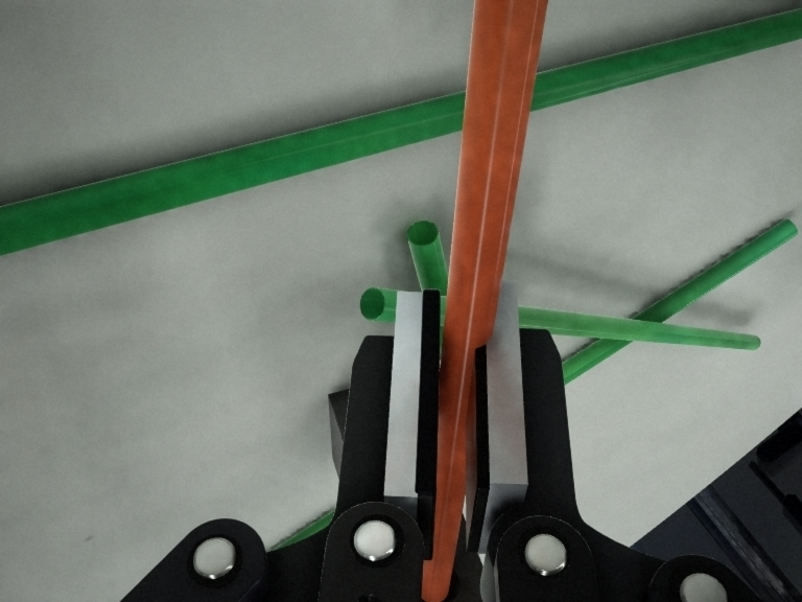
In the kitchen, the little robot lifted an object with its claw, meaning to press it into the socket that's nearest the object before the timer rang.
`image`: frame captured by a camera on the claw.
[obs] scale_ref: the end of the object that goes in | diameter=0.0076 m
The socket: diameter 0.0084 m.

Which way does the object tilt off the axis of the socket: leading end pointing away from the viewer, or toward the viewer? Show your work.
Leading end at (433, 587)
50 mm back along its center line: (446, 486)
If it were straight, that would be at (450, 511)
The difference has a component of 23.5 px away from the viewer
At about 4.87 px/mm, that's 23.5 / 4.87 = 4.8 mm
Its tail end leans asin(4.8 / 50) = 6° that way, so its leading end points toward the viewer
Answer: toward
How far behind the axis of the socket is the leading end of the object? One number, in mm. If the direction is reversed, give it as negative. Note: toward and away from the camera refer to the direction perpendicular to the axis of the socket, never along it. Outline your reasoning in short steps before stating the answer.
Leading end at (433, 587), socket at (443, 584)
Gap along the axis ≈ 0.8 mm
Pushed straight in, it lands at (433, 588)
Its miss has a component of 7.2 px toward the viewer
Scale that way ≈ 4.15 px/mm
Offset = 7.2 / 4.15 = 1.7 mm
Answer: -1.7
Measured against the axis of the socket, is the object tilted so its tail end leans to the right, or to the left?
left
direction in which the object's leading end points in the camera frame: [-0.02, 0.65, 0.76]
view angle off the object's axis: 22°
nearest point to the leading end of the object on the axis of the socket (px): (443, 583)
